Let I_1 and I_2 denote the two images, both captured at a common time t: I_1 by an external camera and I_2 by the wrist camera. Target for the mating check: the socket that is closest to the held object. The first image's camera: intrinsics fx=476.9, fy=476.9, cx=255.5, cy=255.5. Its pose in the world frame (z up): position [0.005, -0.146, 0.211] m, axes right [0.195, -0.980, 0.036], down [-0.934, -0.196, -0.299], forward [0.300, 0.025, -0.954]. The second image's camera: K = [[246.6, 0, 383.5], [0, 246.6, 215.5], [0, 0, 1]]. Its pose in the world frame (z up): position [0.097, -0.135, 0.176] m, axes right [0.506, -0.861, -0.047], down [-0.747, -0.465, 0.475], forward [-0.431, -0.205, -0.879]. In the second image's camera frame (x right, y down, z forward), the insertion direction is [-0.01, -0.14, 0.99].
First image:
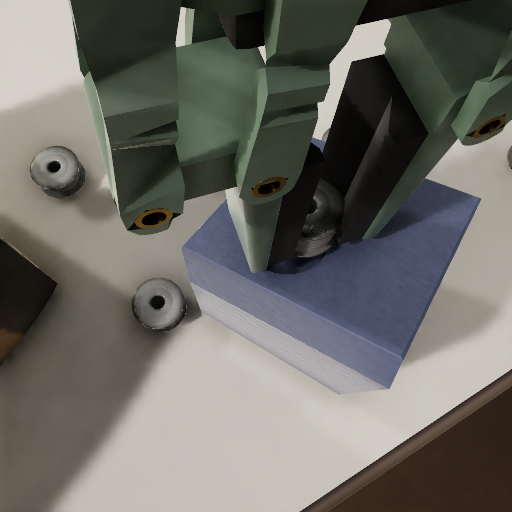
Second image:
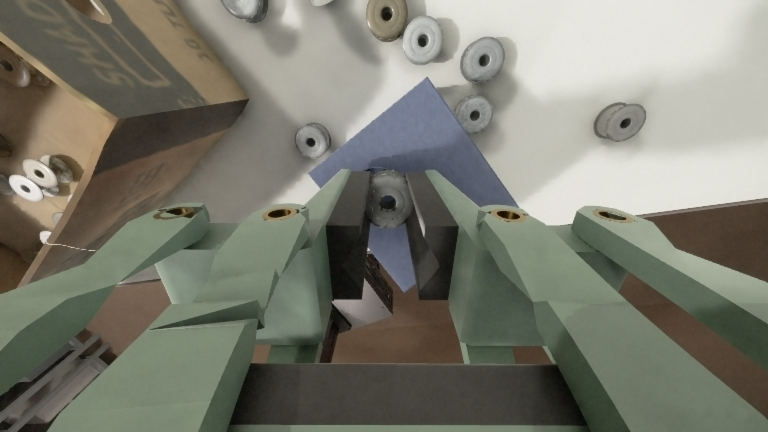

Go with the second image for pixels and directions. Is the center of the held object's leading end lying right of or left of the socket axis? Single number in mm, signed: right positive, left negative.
5.0
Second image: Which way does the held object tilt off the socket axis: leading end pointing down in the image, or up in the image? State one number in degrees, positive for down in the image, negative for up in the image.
-11.6
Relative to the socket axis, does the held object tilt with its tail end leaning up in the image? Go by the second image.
No
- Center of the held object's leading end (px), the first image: (302, 225)
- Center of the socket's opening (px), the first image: (286, 240)
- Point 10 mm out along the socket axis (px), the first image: (287, 218)
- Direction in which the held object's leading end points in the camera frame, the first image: [-0.02, 0.45, 0.89]
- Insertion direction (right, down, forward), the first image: [0.03, 0.61, 0.79]
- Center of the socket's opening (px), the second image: (376, 195)
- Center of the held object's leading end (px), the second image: (387, 195)
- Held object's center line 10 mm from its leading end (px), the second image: (388, 201)
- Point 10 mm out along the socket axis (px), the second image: (376, 196)
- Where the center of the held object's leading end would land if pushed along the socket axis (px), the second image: (387, 194)
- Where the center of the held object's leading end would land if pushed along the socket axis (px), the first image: (301, 235)
